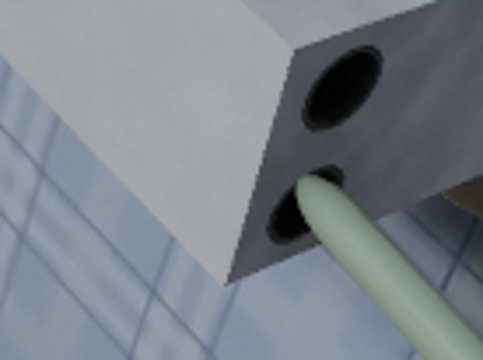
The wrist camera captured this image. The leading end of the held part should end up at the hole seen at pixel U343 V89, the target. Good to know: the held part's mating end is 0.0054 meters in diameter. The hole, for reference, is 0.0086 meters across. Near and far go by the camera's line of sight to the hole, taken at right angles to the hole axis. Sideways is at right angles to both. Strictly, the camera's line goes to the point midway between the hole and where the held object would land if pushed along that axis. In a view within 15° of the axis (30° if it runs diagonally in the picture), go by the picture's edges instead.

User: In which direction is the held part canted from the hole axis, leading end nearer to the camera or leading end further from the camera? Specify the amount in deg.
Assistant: 3 degrees nearer
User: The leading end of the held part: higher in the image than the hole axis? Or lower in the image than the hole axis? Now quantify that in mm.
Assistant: 9 mm lower
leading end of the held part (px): [300, 178]
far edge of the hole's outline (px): [358, 104]
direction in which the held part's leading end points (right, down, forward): [-0.59, -0.65, 0.48]
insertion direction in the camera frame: [-0.62, -0.59, 0.52]
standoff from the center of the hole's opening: 2 mm
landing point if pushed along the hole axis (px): [290, 169]
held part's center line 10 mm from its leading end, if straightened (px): [367, 243]
